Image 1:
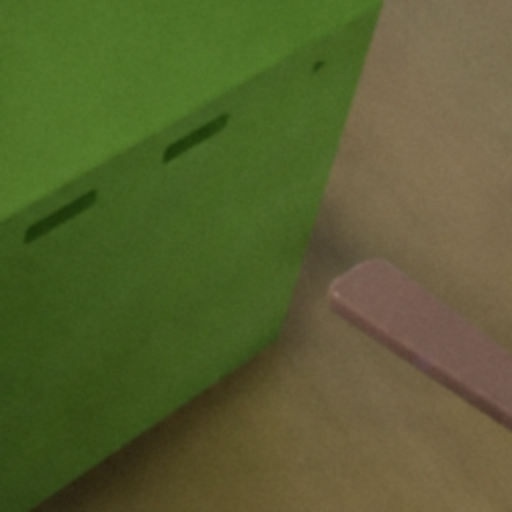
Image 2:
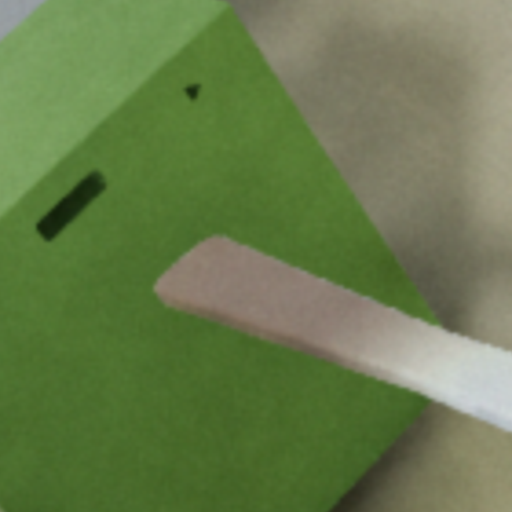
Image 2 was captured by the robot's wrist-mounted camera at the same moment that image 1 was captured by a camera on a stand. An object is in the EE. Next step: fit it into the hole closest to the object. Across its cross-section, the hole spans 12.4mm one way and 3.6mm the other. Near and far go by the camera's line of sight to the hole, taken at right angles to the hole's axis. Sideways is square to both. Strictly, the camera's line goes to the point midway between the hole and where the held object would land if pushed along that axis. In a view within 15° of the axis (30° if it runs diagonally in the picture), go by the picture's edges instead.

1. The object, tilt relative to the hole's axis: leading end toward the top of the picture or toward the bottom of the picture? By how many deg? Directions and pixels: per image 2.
Down, 4°
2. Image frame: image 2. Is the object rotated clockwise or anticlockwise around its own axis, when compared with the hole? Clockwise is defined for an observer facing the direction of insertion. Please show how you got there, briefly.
Across its leading end, its midline runs from x=154, y=292 to x=214, y=241
Matched to the hole, that would run from x=156, y=295 to x=212, y=238
So it's rolled about 5° clockwise
Answer: Clockwise
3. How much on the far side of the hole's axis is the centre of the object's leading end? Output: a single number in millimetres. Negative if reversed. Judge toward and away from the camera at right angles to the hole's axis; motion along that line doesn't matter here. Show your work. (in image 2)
Image 2: leading end at x=184, y=266, hole at x=71, y=205
Image 1: leading end at x=346, y=276, hole at x=196, y=137
Let g be the gap along the axis, d the offset away from image 2's camera, and s the offset downward in image 2
s ≈ -0.6 mm
In image 2 it looks 16.9 mm out along the axis: 0.49 g + 0.87 d = 16.9
In image 1 it looks 27.5 mm out along the axis: 0.91 g + 0.4 d - 0.14 s = 27.5
Solving: g = 28.7 mm, d = 3.3 mm
Answer: 3.3
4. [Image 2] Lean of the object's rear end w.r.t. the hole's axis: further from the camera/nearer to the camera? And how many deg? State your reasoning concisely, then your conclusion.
If it were straight, the object would be seen about 33° from end-on
It's seen about 28° from end-on
Its rear end leans 33 - 28 = 5° nearer to the camera, so its leading end points further from the camera
Answer: Nearer, 5°
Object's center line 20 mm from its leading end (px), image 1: x=461, y=358
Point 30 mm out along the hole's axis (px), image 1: x=350, y=274
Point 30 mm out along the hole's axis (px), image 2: x=168, y=262
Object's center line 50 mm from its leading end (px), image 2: x=385, y=343
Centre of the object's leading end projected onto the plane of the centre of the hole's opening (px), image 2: x=90, y=212
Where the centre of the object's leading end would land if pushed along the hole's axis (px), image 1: x=200, y=147
